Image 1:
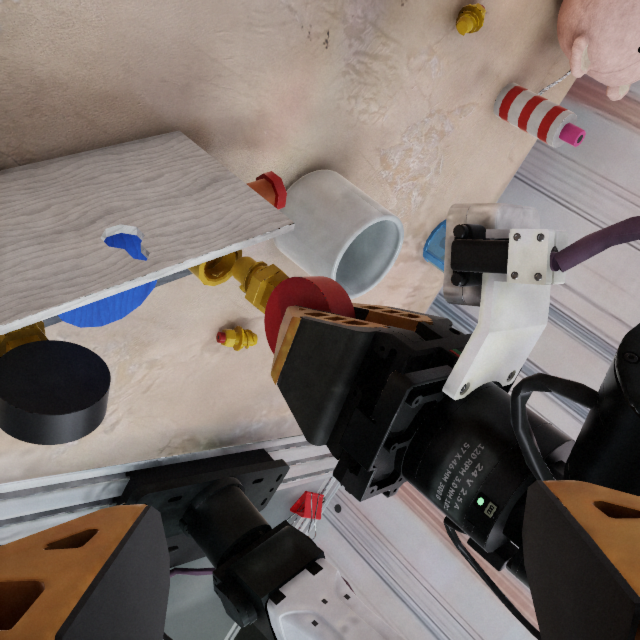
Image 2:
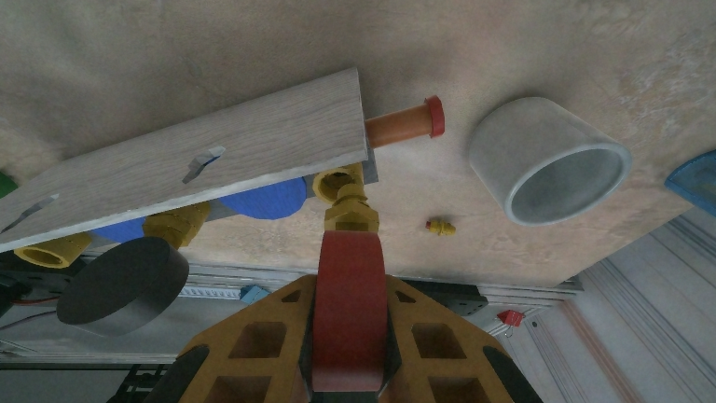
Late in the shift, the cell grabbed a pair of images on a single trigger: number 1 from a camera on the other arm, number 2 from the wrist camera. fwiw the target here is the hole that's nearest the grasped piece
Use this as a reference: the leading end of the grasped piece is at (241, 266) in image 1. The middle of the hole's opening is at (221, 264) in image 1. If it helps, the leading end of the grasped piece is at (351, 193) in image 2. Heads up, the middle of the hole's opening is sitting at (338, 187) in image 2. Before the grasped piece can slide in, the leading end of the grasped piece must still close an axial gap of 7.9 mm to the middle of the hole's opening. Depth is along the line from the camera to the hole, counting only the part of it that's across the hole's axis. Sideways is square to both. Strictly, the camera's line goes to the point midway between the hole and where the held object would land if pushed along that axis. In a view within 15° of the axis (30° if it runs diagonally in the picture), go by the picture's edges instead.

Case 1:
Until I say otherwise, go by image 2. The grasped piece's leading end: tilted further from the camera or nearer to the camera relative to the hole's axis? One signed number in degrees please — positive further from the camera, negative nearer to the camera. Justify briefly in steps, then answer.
Leading end at (351, 193)
50 mm back along its center line: (351, 275)
If it were straight, that would be at (353, 278)
The difference has a component of 3.7 px nearer to the camera
At about 1.29 px/mm, that's 3.7 / 1.29 = 2.9 mm
Its back end leans asin(2.9 / 50) = 3° that way, so its leading end points further from the camera
Final answer: +3
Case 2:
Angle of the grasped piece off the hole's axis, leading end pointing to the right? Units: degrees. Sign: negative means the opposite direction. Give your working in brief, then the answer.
Leading end at (351, 193)
50 mm back along its center line: (351, 275)
If it were straight, that would be at (353, 278)
The difference has a component of 2.3 px to the left
At about 2.61 px/mm, that's 2.3 / 2.61 = 0.9 mm
Its back end leans asin(0.9 / 50) = 1° that way, so its leading end points to the right
Final answer: +1
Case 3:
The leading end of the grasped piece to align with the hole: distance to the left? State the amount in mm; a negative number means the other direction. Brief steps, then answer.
Leading end at (351, 193), hole at (338, 187)
Gap along the axis ≈ 7.9 mm
Pushed straight in, it lands at (351, 183)
Its miss has a component of 13.0 px to the right
Scale that way ≈ 1.74 px/mm
Offset = 13.0 / 1.74 = 7.5 mm
Final answer: +7.5
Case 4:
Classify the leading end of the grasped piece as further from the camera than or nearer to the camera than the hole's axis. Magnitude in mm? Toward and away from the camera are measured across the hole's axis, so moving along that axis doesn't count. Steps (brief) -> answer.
Image 2: leading end at (351, 193), hole at (338, 187)
Image 1: leading end at (241, 266), hole at (221, 264)
Let g be the gap along the axis, d the offset away from image 2's camera, and s the offset to the right in image 2
s ≈ 7.5 mm
In image 2 it looks 2.4 mm out along the axis: 0.65 g + 0.76 d - 0.03 s = 2.4
In image 1 it looks -6.8 mm across the axis (down is positive): 0.83 d - 0.55 s = -6.8
Solving: g = 7.8 mm, d = -3.2 mm
Final answer: nearer, 3.2 mm
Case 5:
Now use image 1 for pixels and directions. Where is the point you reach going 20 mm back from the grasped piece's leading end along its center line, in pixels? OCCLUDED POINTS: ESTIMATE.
(262, 284)
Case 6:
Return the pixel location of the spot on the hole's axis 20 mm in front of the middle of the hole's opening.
(242, 283)
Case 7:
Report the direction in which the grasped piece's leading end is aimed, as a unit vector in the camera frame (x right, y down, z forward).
[-0.65, -0.53, 0.54]
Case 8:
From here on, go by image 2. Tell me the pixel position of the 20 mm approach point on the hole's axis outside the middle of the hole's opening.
(337, 213)
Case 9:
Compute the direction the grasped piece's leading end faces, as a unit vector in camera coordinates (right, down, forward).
[-0.02, -0.65, 0.76]
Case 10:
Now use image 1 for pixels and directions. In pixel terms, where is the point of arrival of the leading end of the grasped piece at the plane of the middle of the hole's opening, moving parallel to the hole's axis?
(233, 259)
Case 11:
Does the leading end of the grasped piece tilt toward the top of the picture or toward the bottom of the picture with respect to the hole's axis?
down
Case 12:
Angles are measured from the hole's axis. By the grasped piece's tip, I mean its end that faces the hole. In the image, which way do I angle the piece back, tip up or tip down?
Tip up
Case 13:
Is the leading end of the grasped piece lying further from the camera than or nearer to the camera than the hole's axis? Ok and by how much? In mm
further, 4.5 mm
